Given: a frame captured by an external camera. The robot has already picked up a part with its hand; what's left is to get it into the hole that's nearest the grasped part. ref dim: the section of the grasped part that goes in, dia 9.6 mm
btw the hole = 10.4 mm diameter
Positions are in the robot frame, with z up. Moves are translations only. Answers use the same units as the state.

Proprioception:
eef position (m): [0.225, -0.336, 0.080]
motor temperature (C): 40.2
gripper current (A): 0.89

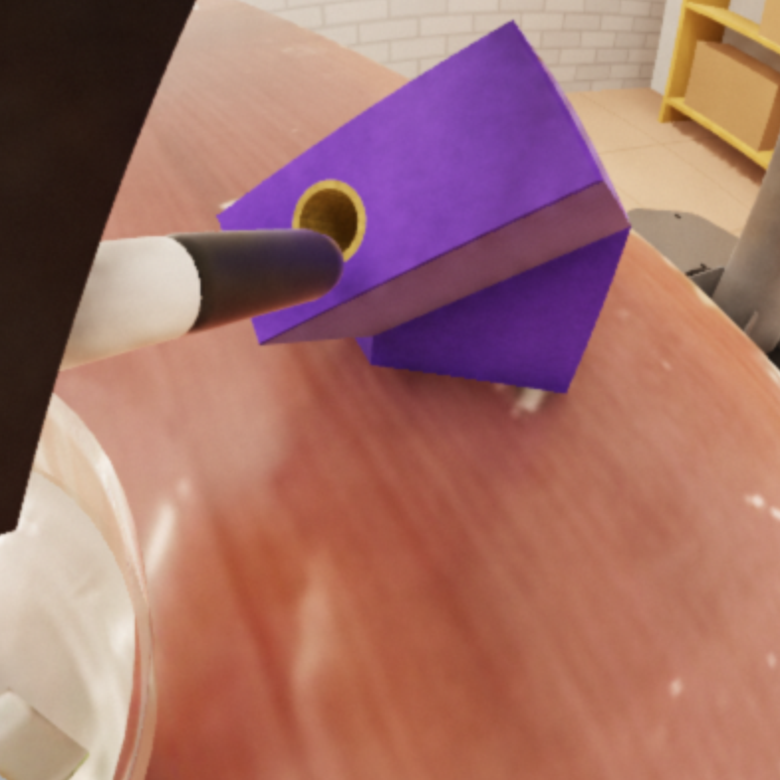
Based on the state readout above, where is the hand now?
[0.225, -0.336, 0.080]
